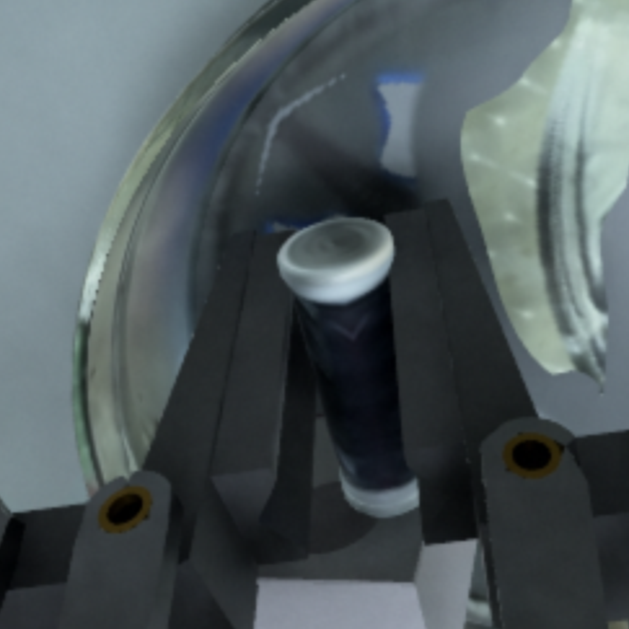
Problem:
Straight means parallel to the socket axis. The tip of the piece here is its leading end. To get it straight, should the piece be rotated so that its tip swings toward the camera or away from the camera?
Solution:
Toward the camera

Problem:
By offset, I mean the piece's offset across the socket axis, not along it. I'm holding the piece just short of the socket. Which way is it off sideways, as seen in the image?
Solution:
Right.

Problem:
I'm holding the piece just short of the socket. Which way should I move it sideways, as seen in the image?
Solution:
Left.
